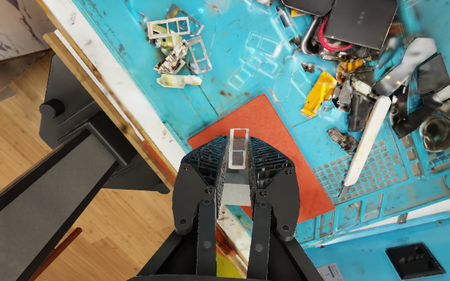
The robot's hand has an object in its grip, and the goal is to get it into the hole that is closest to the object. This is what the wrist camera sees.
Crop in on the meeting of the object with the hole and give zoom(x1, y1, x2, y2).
zoom(190, 100, 290, 200)
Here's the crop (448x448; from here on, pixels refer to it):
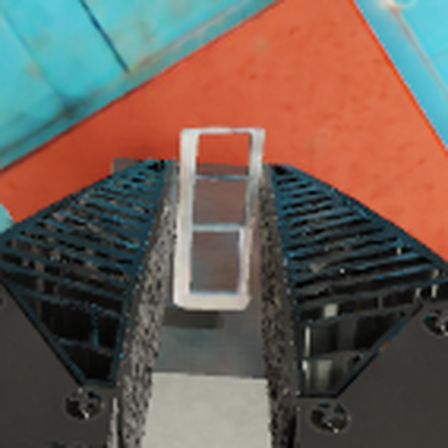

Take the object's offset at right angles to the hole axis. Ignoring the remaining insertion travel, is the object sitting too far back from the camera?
No.

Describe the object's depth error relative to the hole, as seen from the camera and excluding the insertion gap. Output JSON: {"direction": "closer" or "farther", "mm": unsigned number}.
{"direction": "closer", "mm": 5.7}

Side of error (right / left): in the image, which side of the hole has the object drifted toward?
Right

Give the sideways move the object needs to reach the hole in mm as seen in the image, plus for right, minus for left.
-6.0 mm

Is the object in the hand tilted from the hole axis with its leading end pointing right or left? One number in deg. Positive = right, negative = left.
1

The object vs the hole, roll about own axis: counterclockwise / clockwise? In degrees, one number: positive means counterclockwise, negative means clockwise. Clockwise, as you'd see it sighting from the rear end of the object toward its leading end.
3

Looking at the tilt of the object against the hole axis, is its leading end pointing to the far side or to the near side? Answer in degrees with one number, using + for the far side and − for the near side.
-4
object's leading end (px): (209, 306)
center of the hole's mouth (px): (177, 317)
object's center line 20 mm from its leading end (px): (216, 211)
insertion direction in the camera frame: [-0.06, 0.87, 0.48]
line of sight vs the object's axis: 60°
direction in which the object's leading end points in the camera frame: [-0.04, 0.91, 0.41]
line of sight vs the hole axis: 55°

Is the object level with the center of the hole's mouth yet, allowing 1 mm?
no
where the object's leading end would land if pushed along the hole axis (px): (207, 337)
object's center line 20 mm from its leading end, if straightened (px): (218, 215)
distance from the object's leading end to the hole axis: 8.3 mm
